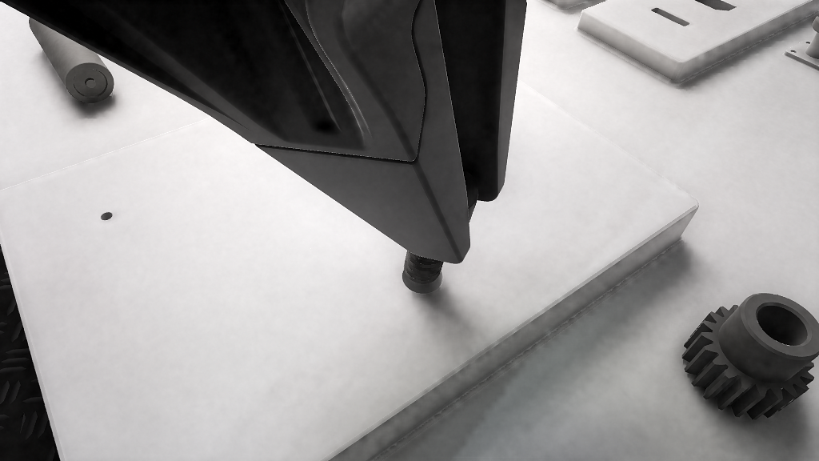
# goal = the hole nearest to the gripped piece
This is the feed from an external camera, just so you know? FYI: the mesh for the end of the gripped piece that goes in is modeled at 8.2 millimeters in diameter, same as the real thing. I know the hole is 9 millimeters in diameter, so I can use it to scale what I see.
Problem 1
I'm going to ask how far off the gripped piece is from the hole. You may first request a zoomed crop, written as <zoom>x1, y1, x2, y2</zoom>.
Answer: <zoom>380, 230, 480, 330</zoom>
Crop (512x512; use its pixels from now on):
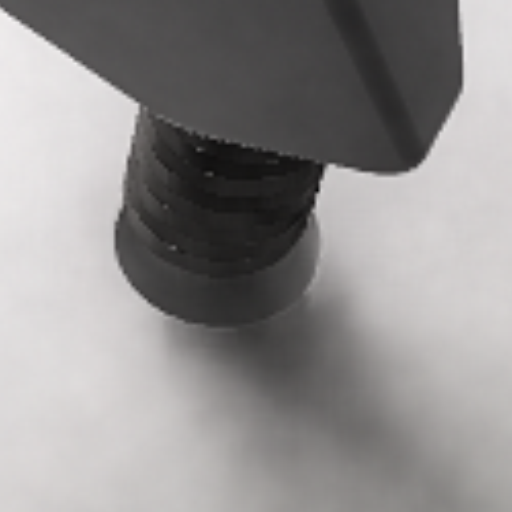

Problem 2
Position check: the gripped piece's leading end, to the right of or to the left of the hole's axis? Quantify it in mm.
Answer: left, 0.3 mm

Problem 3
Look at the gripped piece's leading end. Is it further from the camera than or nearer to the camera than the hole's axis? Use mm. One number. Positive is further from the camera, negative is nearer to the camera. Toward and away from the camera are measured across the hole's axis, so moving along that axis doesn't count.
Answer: 0.0

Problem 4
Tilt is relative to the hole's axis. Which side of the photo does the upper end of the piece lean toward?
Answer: The right.

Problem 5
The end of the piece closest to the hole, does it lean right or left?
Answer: It leans left.

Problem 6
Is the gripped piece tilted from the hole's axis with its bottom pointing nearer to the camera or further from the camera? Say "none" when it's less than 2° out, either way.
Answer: further

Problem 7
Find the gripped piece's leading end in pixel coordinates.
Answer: (215, 200)

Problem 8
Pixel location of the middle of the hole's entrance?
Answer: (218, 239)

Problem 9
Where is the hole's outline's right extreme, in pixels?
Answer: (320, 247)

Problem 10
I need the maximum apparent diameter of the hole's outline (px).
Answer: 204 px

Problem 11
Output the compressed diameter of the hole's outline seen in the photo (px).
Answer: 163 px

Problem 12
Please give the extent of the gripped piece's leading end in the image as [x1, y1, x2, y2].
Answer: [122, 121, 308, 282]

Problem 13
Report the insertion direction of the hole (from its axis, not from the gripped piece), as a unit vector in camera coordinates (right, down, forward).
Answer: [-0.03, 0.66, 0.75]

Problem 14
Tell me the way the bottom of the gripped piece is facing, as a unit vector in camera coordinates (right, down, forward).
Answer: [-0.12, 0.58, 0.81]

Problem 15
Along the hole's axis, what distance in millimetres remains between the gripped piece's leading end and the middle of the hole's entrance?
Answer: 2.8 mm

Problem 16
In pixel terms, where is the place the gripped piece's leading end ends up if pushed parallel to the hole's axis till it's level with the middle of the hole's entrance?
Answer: (212, 239)
